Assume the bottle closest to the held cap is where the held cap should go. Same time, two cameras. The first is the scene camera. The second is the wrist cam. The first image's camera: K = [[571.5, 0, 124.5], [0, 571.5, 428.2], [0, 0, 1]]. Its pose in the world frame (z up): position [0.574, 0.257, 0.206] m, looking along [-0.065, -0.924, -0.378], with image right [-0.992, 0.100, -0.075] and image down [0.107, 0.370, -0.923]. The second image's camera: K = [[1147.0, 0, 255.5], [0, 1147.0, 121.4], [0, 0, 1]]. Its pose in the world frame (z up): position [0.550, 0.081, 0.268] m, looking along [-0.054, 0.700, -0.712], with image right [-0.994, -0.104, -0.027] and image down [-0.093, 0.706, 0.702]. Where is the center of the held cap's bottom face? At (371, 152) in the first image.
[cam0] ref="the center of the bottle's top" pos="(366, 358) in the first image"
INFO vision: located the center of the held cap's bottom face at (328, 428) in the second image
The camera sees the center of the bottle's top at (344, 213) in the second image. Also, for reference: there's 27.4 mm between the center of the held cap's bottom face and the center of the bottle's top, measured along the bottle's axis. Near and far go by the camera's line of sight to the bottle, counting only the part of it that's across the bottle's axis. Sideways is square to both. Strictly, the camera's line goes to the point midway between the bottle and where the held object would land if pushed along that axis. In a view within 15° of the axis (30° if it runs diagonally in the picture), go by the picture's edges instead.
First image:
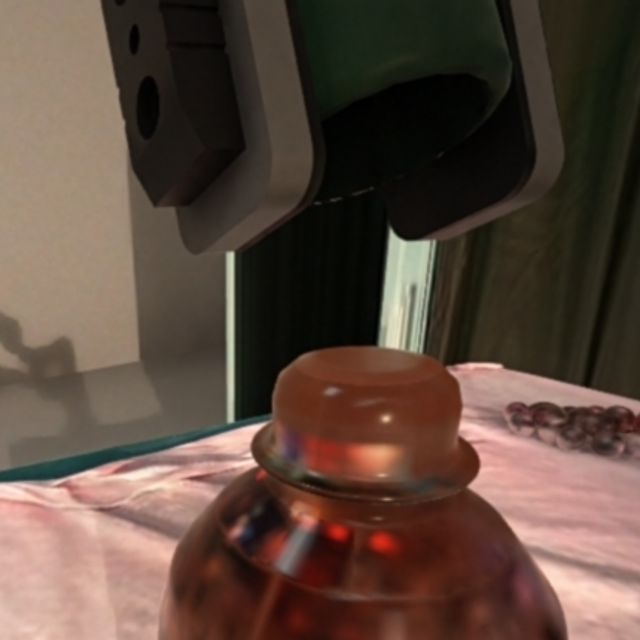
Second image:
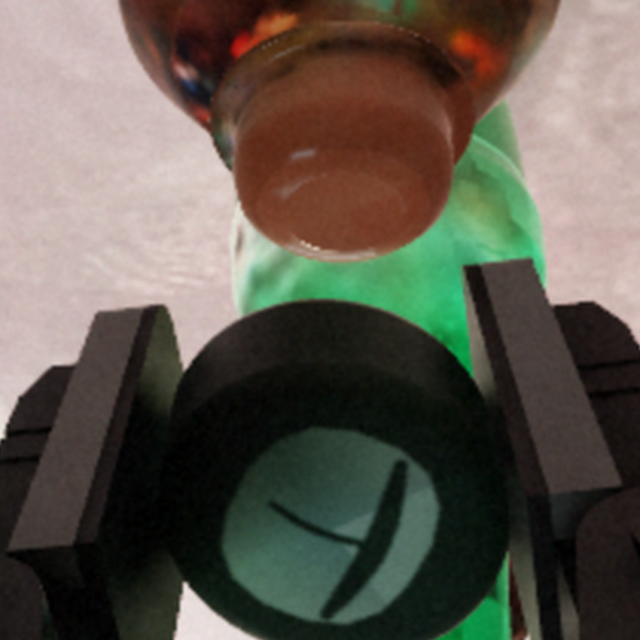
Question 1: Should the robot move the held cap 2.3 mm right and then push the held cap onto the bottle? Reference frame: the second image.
No. Tilt the held cap's back end 28° away from the camera, pivoting on its leading end. Then make that move, and slide it straight on.
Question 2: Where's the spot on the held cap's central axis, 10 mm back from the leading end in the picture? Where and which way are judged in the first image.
(352, 78)
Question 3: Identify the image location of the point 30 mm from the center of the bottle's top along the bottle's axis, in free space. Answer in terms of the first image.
(386, 128)
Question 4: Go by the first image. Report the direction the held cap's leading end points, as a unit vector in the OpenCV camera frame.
[0.20, 0.98, -0.08]
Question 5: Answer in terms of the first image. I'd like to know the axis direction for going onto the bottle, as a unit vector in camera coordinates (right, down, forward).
[0.08, 0.92, 0.38]
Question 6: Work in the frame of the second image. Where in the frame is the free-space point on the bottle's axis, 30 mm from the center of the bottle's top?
(352, 450)
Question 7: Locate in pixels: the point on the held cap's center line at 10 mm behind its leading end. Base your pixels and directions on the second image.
(328, 489)
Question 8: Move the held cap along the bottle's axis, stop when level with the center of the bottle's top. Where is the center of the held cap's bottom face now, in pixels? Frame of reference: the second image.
(324, 216)
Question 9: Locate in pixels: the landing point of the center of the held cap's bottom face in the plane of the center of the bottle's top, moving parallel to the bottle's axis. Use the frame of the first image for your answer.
(354, 361)
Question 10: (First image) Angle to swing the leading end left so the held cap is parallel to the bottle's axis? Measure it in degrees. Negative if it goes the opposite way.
+17
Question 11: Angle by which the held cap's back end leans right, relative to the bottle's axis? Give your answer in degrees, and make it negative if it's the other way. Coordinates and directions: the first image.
-17
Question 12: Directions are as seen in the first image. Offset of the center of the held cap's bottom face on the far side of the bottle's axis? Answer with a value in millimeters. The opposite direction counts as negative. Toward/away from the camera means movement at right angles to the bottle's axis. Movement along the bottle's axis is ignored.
-1.7
